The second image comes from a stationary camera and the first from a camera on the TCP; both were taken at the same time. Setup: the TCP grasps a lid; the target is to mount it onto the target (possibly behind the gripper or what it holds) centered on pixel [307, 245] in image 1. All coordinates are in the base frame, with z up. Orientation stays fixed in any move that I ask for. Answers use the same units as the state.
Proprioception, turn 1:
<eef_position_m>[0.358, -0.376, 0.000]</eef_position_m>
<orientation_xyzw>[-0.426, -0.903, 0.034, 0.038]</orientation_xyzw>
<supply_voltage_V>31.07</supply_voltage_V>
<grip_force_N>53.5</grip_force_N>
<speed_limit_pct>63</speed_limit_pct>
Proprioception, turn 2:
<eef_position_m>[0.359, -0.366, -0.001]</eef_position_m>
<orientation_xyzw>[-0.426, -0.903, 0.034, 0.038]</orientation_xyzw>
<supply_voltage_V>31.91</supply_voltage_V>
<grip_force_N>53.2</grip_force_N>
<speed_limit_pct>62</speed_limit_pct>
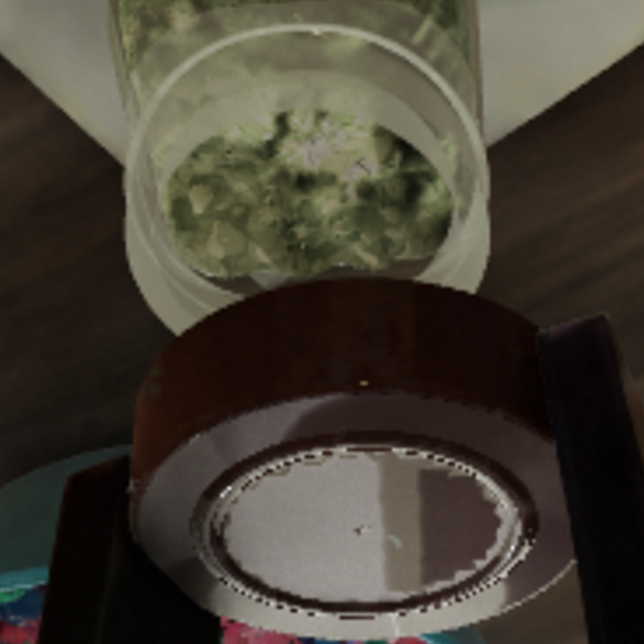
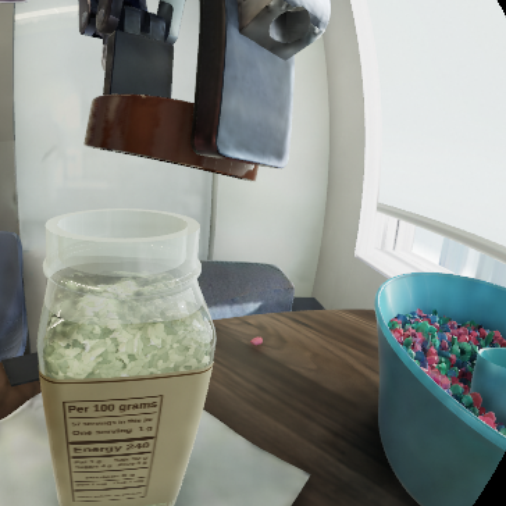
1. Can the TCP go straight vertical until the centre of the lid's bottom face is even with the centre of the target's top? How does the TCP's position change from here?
[0.000, 0.000, -0.014]

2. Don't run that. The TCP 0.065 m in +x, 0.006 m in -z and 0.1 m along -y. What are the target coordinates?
[0.424, -0.466, -0.007]

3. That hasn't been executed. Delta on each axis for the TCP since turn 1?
[0.001, 0.010, -0.001]

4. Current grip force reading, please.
53.2 N
